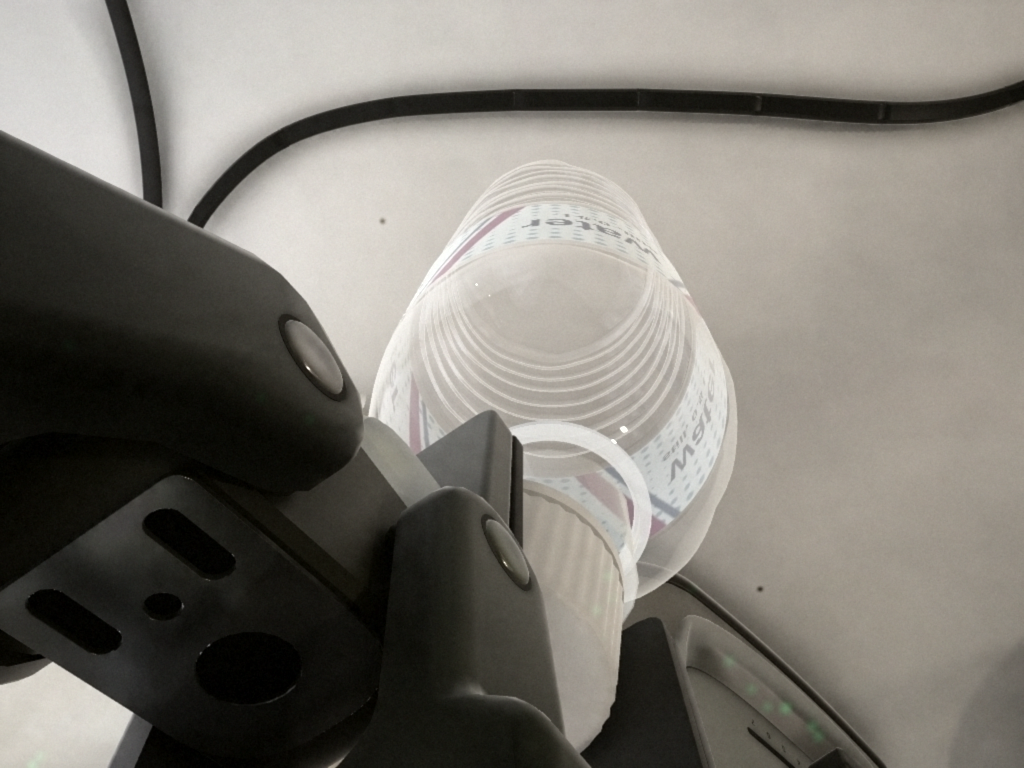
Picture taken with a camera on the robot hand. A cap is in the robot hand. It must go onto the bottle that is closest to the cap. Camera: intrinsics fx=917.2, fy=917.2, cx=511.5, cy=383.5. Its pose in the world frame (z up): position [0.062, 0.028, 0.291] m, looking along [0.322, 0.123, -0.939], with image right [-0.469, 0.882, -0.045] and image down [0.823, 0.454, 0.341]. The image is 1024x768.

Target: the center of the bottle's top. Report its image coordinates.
(547, 581)

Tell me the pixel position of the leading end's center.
(507, 581)

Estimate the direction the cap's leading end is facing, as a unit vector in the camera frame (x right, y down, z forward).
[0.14, -0.35, 0.93]

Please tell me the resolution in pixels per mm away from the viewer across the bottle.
7.0

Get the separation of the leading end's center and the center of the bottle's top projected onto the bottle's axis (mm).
3.9 mm

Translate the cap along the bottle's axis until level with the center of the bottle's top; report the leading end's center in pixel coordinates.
(509, 563)

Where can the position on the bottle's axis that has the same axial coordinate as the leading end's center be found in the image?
(547, 599)

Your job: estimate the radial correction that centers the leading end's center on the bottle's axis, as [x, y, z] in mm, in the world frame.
[-0.1, 5.3, 0.0]

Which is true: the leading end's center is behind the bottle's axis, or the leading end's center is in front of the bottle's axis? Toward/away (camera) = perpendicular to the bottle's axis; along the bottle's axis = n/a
in front

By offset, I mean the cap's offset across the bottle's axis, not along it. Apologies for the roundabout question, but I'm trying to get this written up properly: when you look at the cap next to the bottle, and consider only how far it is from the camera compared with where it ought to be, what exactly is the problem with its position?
It's too close to the camera

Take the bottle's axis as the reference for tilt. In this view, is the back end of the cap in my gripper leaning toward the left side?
Yes

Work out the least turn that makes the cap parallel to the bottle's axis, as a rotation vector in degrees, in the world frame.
[-5, -3, 0]

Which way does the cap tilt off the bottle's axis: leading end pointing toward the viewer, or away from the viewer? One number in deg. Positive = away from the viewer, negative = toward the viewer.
-1
